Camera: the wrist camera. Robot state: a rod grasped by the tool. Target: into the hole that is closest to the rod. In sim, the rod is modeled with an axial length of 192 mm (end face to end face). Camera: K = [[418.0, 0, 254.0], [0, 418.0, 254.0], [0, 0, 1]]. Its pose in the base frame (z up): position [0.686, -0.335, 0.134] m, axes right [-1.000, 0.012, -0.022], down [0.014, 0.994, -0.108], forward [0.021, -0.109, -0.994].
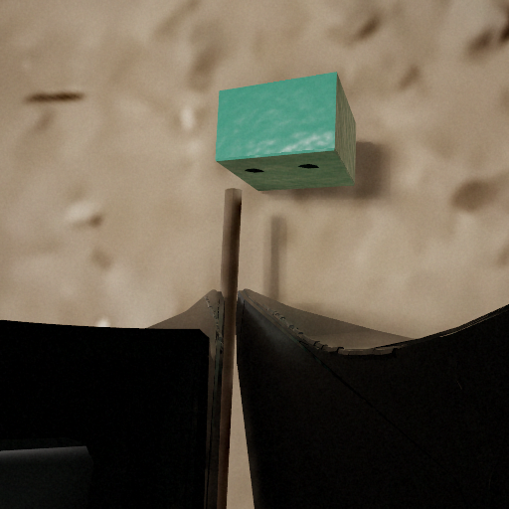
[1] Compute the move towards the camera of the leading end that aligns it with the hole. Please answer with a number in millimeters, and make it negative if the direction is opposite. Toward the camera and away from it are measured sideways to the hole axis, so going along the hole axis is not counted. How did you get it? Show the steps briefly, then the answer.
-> Leading end at [234, 189], hole at [253, 170]
Gap along the axis ≈ 5.5 mm
Pushed straight in, it lands at [235, 169]
Its miss has a component of 0.4 px away from the camera
Scale that way ≈ 1.1 px/mm
Offset = 0.4 / 1.1 = 0.4 mm
=> 0.4
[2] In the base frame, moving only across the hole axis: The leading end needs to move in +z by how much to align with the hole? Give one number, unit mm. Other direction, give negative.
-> 0.0
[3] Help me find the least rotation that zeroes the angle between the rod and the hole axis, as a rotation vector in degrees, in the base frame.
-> [1, 0, 0]
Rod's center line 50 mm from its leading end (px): [223, 374]
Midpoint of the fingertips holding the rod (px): [228, 284]
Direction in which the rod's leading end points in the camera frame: [0.05, -0.99, 0.10]
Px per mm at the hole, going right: 3.6
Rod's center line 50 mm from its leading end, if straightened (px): [224, 375]
